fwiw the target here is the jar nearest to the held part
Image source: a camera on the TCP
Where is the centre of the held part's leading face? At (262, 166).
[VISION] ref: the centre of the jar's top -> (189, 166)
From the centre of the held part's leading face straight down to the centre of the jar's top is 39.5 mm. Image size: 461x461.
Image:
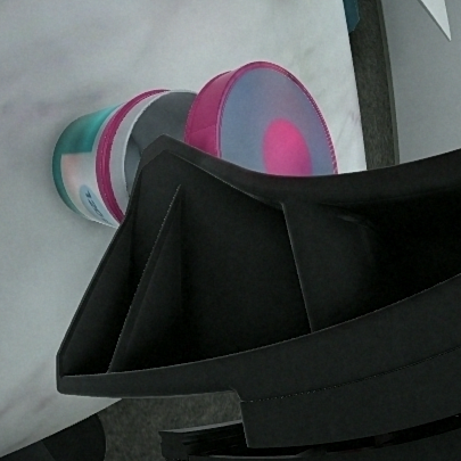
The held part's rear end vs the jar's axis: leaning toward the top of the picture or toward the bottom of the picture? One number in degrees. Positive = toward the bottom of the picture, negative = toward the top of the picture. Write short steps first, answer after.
Leading end at (262, 166)
10 mm back along its center line: (284, 160)
If it were straight, that would be at (285, 165)
The difference has a component of 4.8 px toward the top of the picture
At about 2.85 px/mm, that's 4.8 / 2.85 = 1.7 mm
Its rear end leans asin(1.7 / 10) = 10° that way, so its leading end points toward the bottom of the picture
Answer: -10
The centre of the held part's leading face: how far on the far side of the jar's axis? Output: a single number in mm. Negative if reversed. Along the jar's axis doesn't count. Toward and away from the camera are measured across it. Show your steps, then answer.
Leading end at (262, 166), jar at (189, 166)
Gap along the axis ≈ 39.5 mm
Pushed straight on, it lands at (191, 166)
Its miss has a component of 1.2 px further from the camera
Scale that way ≈ 1.7 px/mm
Offset = 1.2 / 1.7 = 0.7 mm
Answer: 0.7
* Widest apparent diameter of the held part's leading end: 199 px
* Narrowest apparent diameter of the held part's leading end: 126 px
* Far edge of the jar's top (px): (241, 166)
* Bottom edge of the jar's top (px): (192, 244)
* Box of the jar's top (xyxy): [121, 88, 240, 244]
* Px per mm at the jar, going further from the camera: 1.7
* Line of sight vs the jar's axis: 41°
